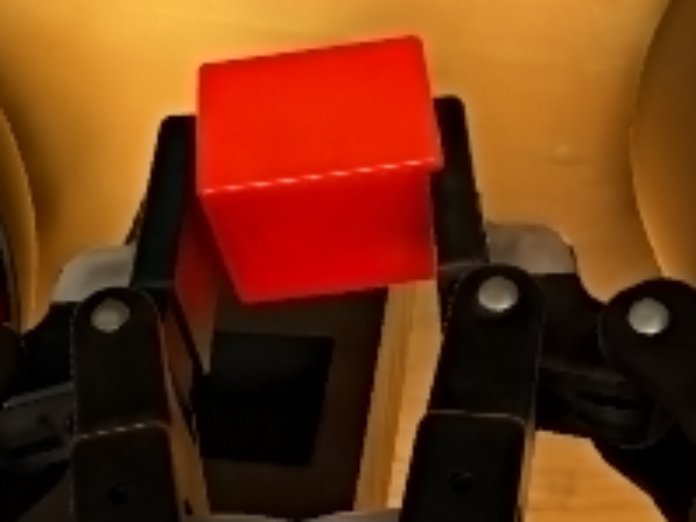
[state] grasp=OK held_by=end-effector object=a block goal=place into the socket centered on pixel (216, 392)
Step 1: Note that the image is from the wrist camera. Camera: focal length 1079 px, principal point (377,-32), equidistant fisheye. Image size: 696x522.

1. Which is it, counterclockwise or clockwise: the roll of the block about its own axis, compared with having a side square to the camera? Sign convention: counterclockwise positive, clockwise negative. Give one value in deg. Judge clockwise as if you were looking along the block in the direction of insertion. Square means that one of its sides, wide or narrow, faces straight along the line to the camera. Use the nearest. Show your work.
Across its leading end, its midline runs from (238,243) to (441,217)
Square to the camera, that would run from (239,252) to (439,208)
So it's rolled about 6° clockwise
Answer: -6

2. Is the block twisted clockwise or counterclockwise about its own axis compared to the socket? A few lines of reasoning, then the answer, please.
Across its leading end, its midline runs from (238,243) to (441,217)
Matched to the socket, that would run from (240,226) to (442,235)
So it's rolled about 12° counterclockwise
Answer: counterclockwise

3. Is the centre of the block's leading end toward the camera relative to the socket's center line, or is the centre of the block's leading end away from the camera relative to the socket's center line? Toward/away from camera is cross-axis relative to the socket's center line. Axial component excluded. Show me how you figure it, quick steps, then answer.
Leading end at (339,231), socket at (216,392)
Gap along the axis ≈ 30.8 mm
Pushed straight in, it lands at (359,341)
Its miss has a component of 15.9 px away from the camera
Scale that way ≈ 3.99 px/mm
Offset = 15.9 / 3.99 = 4.0 mm
Answer: away

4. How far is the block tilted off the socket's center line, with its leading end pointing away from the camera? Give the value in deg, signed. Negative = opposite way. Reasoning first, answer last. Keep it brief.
Leading end at (339,231)
30 mm back along its center line: (317,130)
If it were straight, that would be at (316,98)
The difference has a component of 27.2 px toward the camera
At about 4.01 px/mm, that's 27.2 / 4.01 = 6.8 mm
Its back end leans asin(6.8 / 30) = 13° that way, so its leading end points away from the camera
Answer: +13

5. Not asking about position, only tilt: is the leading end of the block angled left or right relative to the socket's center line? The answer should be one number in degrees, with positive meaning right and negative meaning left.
+3

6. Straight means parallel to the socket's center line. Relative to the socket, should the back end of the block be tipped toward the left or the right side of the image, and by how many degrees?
Toward the right side, 3 degrees
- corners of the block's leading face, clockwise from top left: (236,185), (432,159), (452,279), (240,306)
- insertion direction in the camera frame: [0.10, 0.85, 0.52]
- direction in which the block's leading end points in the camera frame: [0.09, 0.71, 0.70]
